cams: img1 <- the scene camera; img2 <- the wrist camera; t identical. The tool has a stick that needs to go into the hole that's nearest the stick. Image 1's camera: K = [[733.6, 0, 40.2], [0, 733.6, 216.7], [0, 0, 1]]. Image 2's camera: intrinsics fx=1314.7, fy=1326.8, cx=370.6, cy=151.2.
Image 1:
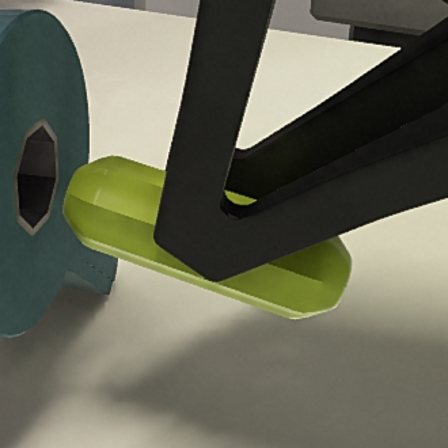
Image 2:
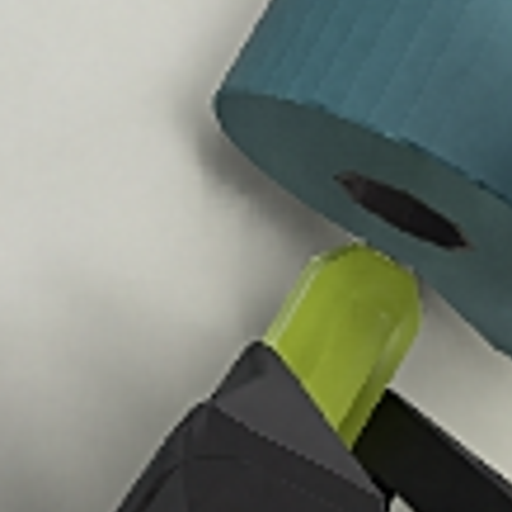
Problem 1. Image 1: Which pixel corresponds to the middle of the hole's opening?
(37, 177)
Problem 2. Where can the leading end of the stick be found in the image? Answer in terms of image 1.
(71, 191)
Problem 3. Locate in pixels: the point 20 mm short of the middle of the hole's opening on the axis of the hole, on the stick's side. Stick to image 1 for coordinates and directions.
(133, 187)
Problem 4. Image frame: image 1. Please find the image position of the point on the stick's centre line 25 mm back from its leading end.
(190, 231)
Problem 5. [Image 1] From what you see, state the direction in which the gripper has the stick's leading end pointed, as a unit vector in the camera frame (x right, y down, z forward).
[-0.92, -0.32, 0.22]
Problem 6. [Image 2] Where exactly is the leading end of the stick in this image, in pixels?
(385, 258)
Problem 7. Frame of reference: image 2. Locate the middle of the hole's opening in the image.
(404, 213)
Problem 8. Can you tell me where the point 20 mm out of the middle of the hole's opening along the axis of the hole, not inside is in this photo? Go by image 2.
(340, 333)
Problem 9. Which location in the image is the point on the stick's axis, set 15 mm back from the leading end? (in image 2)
(334, 345)
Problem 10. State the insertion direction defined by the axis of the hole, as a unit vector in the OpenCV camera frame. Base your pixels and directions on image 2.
[0.47, -0.85, 0.26]
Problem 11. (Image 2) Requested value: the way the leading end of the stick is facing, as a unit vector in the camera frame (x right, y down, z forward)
[0.51, -0.86, 0.01]
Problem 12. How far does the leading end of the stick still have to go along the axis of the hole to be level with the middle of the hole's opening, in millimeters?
6.6 mm
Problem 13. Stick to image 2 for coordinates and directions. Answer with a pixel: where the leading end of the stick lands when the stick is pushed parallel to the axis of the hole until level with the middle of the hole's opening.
(405, 220)
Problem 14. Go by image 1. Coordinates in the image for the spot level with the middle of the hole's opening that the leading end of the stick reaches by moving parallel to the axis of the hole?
(41, 188)
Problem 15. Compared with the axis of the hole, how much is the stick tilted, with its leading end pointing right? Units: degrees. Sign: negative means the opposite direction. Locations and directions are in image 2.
2
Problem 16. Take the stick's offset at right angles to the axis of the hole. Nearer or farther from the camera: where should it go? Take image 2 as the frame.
nearer
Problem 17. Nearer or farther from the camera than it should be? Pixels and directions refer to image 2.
farther
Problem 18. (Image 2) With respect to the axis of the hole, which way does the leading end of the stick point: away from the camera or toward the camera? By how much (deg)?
14° toward
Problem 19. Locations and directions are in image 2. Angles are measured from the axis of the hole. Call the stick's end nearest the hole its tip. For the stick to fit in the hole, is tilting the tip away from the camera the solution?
Yes
